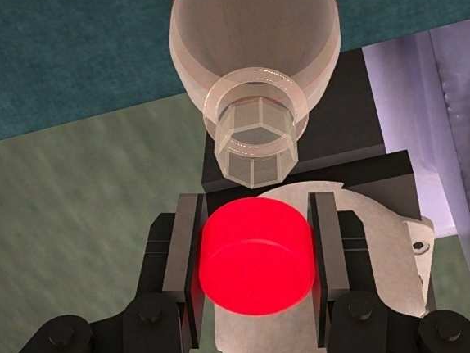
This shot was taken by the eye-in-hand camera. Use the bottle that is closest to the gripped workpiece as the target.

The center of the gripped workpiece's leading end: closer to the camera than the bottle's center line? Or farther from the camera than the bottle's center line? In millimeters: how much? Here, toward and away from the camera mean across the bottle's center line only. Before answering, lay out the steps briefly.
Leading end at x=256, y=235, bottle at x=256, y=156
Gap along the axis ≈ 22.4 mm
Pushed straight on, it lands at x=256, y=181
Its miss has a component of 25.0 px farther from the camera
Scale that way ≈ 2.68 px/mm
Offset = 25.0 / 2.68 = 9.3 mm
So: 9.3 mm farther
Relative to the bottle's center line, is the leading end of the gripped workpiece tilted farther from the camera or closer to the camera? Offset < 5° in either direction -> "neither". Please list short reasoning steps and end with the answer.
Leading end at x=256, y=235
10 mm back along its center line: x=257, y=262
If it were straight, that would be at x=256, y=262
The difference has a component of 0.2 px closer to the camera
At about 2.66 px/mm, that's 0.2 / 2.66 = 0.1 mm
Its back end leans asin(0.1 / 10) = 1° that way, so its leading end points farther from the camera
So: neither
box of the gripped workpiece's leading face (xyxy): [202, 194, 310, 272]
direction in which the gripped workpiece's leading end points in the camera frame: [-0.02, -0.66, 0.75]
